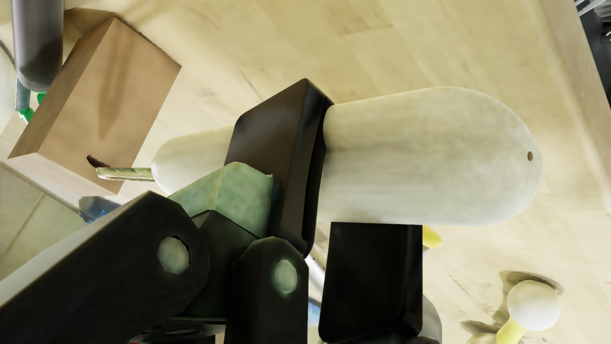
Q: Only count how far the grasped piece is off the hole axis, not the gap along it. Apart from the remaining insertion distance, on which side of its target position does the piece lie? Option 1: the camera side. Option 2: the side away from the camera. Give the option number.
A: 1

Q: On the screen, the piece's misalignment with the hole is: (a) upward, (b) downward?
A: (b) downward

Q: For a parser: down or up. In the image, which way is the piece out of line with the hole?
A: down

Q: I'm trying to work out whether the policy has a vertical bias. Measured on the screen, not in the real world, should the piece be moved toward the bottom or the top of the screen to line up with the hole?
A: Top
